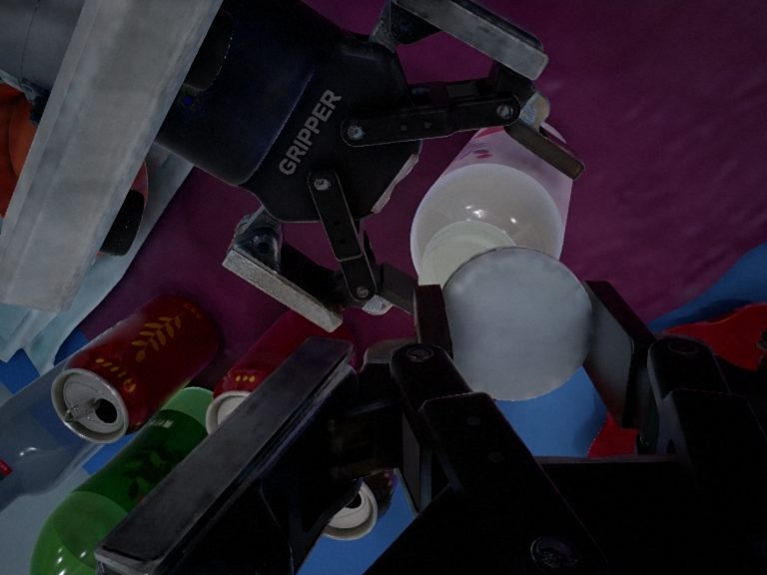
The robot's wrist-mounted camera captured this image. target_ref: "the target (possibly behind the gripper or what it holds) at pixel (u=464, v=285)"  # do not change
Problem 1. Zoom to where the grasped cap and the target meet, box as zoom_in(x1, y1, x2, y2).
zoom_in(330, 50, 710, 430)
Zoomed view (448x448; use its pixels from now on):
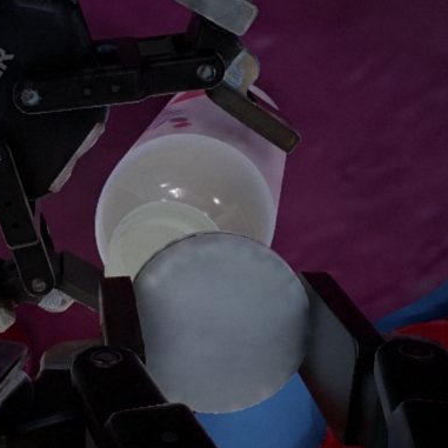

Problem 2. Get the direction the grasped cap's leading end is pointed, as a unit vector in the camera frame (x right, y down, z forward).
[0.04, -0.30, 0.95]

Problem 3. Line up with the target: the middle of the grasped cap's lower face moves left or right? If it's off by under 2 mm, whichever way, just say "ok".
Left

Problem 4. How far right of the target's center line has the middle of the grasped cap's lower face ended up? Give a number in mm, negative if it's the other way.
+16.0

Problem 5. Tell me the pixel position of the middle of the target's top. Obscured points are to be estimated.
x=158, y=277

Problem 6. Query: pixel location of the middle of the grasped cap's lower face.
x=211, y=314

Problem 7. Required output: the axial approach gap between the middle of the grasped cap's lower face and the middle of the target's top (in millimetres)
61.8 mm

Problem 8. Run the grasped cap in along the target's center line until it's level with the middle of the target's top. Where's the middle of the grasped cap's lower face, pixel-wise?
x=233, y=222

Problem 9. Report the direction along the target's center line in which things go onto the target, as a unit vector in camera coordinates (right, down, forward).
[0.28, -0.40, 0.87]

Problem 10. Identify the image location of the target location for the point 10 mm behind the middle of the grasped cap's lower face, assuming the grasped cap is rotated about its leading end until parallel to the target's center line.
x=206, y=335

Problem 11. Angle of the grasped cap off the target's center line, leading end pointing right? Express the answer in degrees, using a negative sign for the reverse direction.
-12

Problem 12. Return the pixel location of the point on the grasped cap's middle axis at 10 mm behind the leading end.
x=218, y=330

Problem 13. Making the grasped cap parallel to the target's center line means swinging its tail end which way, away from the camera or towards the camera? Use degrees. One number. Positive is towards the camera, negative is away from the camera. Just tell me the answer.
-11

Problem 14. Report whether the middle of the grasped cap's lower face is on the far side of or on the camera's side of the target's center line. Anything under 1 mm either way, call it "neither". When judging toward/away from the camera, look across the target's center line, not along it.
Camera's side

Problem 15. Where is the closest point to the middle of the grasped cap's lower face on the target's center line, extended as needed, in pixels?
x=116, y=378
